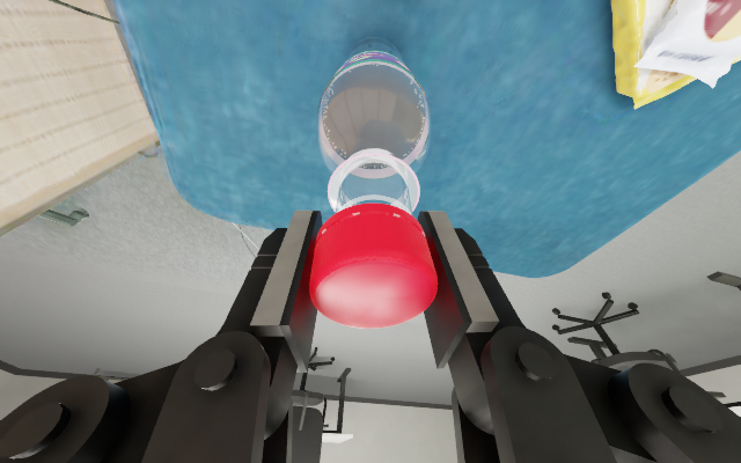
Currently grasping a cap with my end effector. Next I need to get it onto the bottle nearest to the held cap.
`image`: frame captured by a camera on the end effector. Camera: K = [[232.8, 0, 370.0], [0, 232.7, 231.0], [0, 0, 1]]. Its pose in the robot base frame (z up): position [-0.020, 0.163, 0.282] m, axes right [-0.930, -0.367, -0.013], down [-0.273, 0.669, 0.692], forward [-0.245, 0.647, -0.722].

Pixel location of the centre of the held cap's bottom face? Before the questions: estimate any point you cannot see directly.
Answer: (371, 247)
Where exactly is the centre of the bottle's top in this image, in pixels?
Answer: (373, 228)
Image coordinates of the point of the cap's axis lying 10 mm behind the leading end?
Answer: (372, 276)
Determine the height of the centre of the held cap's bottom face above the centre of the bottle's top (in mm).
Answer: 8.3
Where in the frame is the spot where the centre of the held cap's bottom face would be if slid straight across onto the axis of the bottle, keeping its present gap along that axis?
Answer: (373, 248)
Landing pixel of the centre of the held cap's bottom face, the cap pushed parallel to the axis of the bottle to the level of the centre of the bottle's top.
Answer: (371, 227)
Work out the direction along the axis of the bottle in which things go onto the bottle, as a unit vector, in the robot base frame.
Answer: [0.00, 0.00, -1.00]
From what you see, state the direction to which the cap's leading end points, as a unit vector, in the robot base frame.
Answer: [0.04, 0.07, -1.00]
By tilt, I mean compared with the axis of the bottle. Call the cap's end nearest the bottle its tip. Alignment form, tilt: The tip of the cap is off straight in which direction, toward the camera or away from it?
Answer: The tip is off straight by 3° away from the camera.
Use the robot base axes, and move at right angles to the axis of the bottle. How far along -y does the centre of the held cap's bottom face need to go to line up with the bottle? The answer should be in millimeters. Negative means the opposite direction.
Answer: 0.2
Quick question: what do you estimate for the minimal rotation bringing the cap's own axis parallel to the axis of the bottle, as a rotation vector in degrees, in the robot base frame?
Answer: [-4, 2, 0]
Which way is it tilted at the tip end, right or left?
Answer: left
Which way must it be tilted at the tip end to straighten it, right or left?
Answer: right
